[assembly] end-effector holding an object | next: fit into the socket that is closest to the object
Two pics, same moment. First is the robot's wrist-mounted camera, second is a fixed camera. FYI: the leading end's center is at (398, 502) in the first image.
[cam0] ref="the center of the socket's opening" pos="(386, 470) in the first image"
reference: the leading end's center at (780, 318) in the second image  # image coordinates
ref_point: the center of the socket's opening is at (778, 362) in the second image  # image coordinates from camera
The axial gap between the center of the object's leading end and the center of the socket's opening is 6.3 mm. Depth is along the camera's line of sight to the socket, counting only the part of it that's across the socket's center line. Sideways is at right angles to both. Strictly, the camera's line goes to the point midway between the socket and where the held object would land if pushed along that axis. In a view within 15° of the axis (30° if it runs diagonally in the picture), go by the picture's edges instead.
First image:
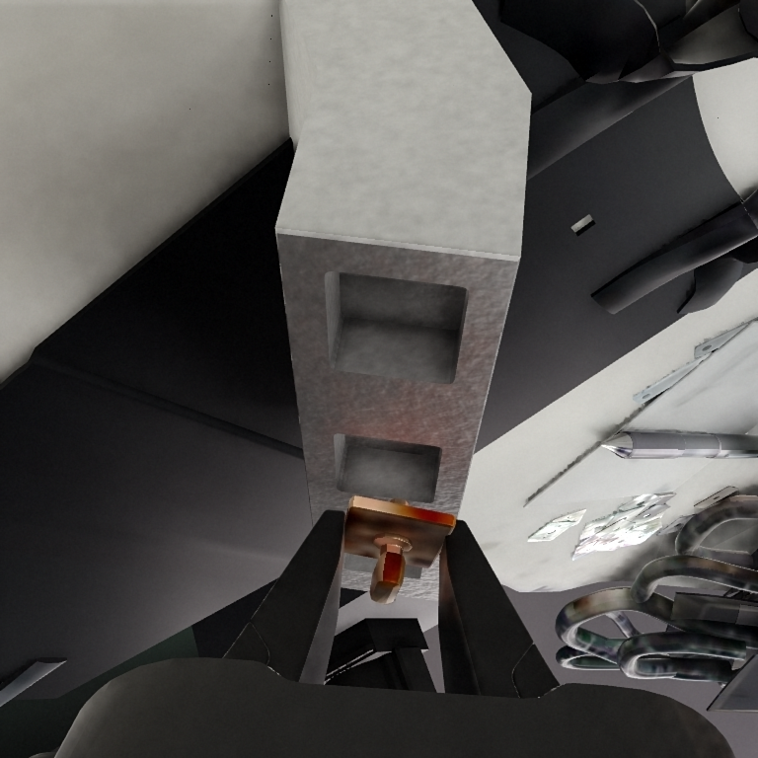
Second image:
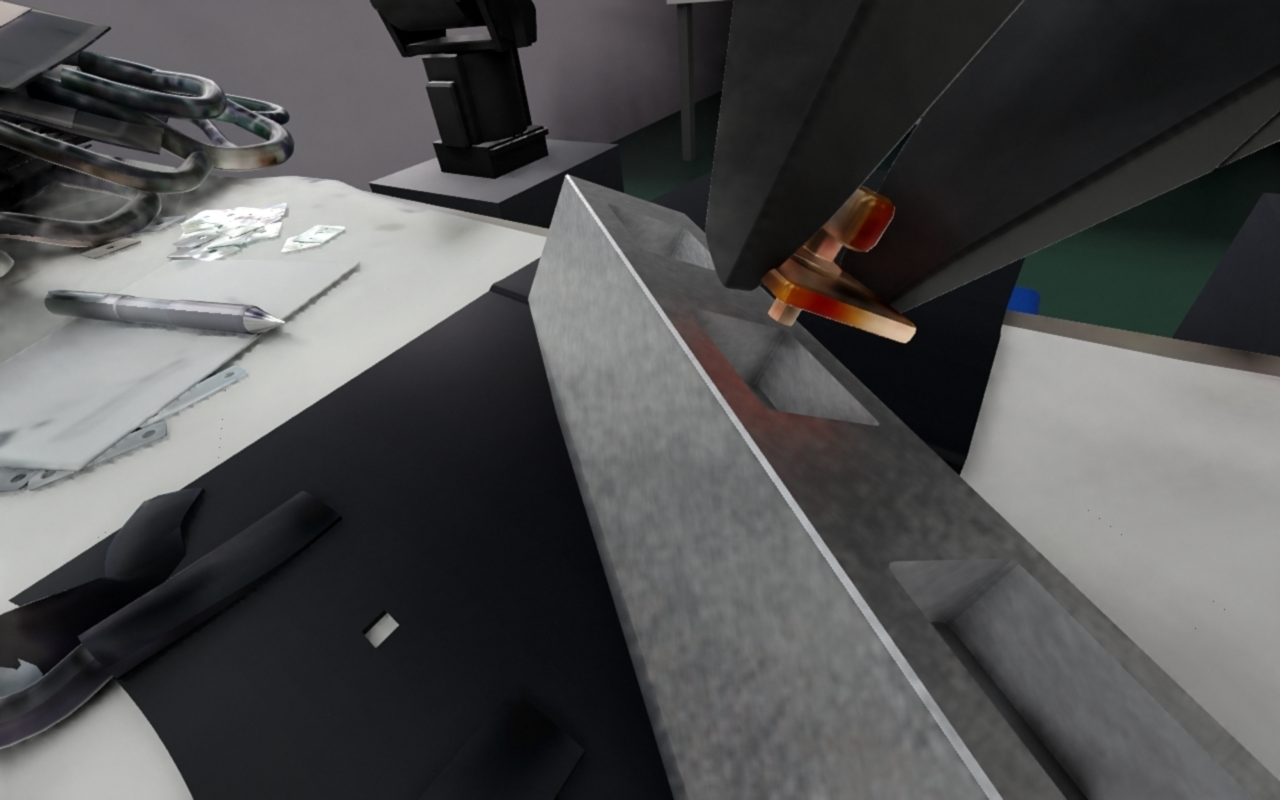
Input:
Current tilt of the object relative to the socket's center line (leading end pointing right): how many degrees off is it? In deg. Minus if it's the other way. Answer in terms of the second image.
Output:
0
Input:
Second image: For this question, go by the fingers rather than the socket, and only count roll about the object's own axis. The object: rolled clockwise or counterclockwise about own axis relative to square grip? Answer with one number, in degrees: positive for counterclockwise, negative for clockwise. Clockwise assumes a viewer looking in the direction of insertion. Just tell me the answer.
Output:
-6
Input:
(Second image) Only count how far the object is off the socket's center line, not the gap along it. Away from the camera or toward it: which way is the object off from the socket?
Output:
toward
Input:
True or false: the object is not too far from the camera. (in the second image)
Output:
True
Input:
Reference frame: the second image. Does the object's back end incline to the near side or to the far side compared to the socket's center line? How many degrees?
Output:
far side, 1°
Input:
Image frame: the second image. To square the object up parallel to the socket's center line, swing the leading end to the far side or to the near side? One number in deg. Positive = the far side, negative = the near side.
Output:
1
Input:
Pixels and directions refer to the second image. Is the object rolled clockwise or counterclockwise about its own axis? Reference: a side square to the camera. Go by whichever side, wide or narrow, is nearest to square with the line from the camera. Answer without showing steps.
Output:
counterclockwise
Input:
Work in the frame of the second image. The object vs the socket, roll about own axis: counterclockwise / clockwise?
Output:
clockwise
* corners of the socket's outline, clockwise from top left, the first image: (333, 432), (443, 447), (433, 504), (336, 490)
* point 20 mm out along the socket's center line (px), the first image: (372, 564)
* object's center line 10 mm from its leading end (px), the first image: (391, 549)
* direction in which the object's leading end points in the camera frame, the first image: [0.15, -0.84, 0.53]
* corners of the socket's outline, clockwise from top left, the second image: (685, 305), (787, 330), (883, 426), (765, 409)
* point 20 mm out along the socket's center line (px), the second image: (855, 234)
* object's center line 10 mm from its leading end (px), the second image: (819, 252)
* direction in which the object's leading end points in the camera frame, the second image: [-0.38, 0.79, 0.48]
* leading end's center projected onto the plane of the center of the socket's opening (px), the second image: (758, 356)
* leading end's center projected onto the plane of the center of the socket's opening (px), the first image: (402, 474)
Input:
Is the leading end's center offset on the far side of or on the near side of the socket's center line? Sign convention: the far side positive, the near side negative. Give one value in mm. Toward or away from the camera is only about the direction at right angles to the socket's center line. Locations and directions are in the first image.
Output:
1
